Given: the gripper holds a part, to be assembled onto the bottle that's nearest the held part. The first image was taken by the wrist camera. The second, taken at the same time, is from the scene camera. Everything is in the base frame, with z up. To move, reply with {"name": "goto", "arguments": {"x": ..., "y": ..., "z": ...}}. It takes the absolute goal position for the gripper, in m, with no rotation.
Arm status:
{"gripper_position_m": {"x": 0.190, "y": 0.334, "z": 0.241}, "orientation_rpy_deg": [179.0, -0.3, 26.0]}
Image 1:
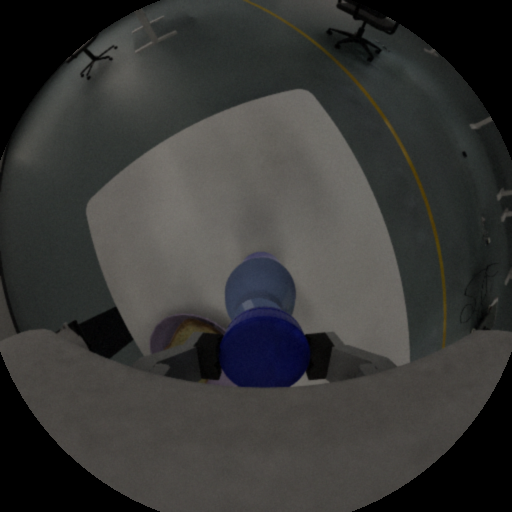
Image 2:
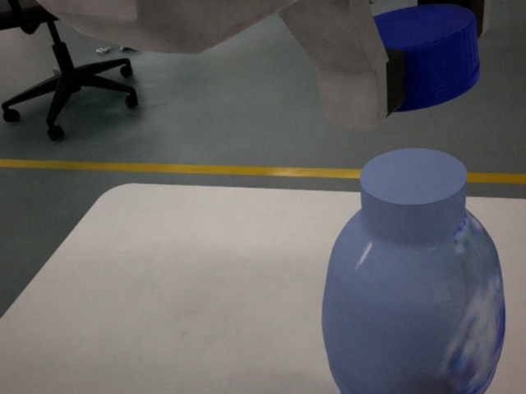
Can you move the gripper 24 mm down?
{"name": "goto", "arguments": {"x": 0.190, "y": 0.334, "z": 0.217}}
